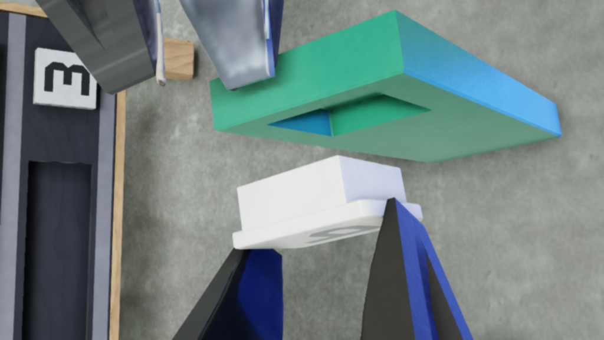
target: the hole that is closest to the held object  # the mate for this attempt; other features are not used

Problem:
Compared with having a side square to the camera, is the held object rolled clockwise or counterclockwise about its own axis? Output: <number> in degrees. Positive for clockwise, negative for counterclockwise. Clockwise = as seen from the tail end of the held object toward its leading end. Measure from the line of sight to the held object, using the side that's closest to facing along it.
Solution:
-34
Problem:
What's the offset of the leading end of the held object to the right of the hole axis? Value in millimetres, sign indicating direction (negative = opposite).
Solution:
-8
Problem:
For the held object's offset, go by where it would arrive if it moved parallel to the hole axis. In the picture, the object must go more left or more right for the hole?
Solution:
More right
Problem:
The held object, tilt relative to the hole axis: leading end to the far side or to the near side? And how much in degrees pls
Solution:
4° to the far side
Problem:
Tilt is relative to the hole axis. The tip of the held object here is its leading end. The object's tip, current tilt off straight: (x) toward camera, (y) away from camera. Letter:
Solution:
y
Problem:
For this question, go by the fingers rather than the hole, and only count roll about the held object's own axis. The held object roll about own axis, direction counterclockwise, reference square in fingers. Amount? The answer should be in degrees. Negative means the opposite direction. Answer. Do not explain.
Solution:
1
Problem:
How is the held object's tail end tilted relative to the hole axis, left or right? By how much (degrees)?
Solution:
2° right
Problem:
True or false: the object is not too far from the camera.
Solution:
True
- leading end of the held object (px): x=319, y=177
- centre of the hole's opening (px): x=351, y=117
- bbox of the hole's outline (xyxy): [265, 91, 433, 136]
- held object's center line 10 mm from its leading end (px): x=328, y=229
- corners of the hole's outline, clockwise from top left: x=265, y=124, x=376, y=91, x=433, y=110, x=332, y=136
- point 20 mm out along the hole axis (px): x=363, y=210
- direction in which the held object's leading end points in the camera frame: [-0.15, -0.96, 0.22]
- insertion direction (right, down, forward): [-0.12, -0.98, 0.15]
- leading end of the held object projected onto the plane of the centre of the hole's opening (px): x=311, y=107
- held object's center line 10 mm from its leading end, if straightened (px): x=326, y=230
